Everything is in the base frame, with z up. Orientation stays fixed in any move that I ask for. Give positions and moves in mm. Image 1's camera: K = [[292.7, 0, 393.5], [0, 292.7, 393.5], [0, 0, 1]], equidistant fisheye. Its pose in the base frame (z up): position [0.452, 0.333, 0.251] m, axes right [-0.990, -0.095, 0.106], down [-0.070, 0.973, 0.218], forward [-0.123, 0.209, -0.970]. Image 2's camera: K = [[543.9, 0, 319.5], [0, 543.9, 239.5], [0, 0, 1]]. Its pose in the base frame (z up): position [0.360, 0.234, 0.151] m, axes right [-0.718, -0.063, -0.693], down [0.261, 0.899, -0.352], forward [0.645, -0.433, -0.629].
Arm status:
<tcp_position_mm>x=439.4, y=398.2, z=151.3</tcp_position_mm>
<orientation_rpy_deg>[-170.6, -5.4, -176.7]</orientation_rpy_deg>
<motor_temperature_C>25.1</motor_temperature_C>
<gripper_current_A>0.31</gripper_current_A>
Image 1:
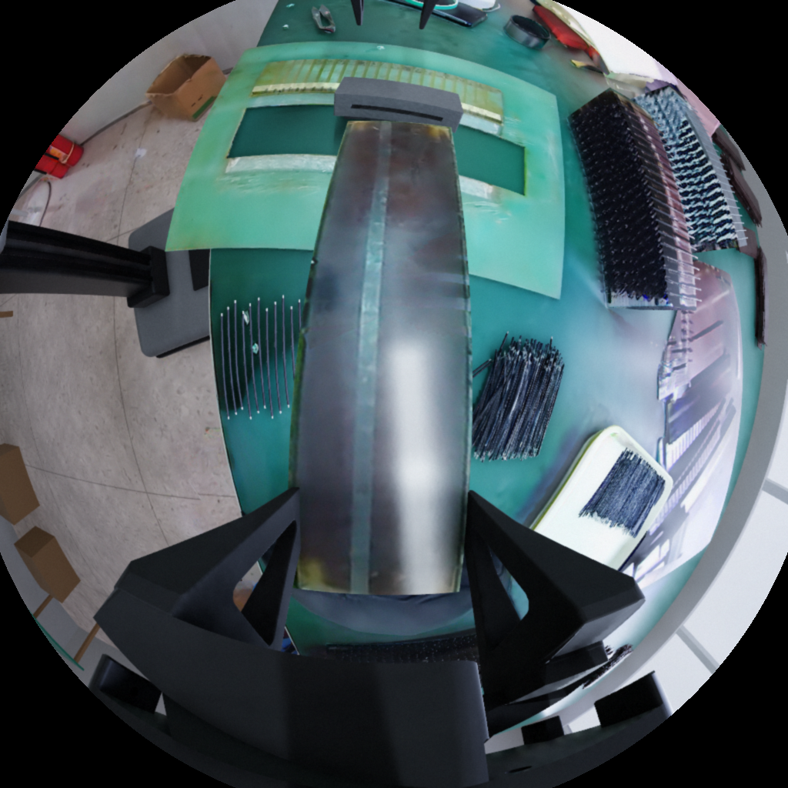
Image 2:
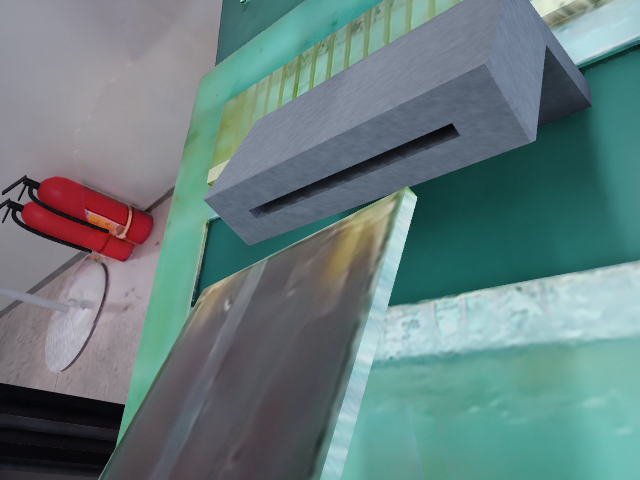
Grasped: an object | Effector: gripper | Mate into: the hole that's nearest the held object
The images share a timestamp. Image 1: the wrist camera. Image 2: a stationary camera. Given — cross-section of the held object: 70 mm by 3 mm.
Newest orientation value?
[-170.6, -5.4, -176.7]
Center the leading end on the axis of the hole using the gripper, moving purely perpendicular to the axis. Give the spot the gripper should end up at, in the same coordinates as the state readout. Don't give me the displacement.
x=441.9, y=400.1, z=146.6
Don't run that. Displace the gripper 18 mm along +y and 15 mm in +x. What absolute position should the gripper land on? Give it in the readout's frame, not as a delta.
x=454.4, y=416.2, z=151.3
